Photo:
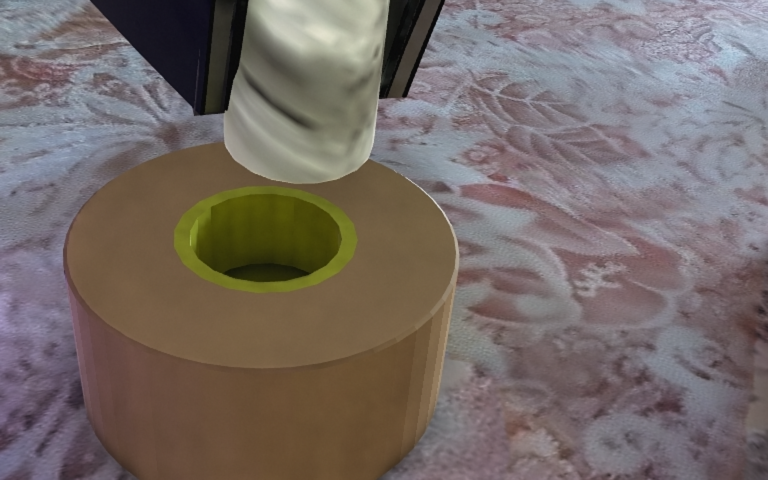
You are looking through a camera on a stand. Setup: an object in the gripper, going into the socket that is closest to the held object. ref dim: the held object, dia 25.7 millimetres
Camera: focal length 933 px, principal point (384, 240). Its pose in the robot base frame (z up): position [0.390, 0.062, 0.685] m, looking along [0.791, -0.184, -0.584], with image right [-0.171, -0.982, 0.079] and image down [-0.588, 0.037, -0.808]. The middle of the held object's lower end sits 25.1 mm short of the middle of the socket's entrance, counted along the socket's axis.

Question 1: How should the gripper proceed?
Move the object 5.6 mm left and 8.1 mm away from the camera. Then guide it straight in.
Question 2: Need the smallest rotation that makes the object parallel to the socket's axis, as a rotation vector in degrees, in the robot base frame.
[-1, 2, 0]
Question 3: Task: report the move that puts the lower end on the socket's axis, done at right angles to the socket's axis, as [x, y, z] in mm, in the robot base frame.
[8.6, 4.8, 0.0]
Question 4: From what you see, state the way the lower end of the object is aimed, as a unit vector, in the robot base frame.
[0.03, 0.02, -1.00]
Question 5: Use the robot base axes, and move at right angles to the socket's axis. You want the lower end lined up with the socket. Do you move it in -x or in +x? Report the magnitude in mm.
+x, 8.6 mm
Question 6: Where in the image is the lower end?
(298, 146)
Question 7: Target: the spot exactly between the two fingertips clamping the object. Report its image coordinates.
(315, 49)
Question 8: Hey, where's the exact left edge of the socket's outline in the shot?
(189, 233)
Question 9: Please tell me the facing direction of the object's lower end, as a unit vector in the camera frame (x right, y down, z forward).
[-0.10, 0.79, 0.61]
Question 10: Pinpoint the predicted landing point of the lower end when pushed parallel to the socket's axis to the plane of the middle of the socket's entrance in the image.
(295, 260)
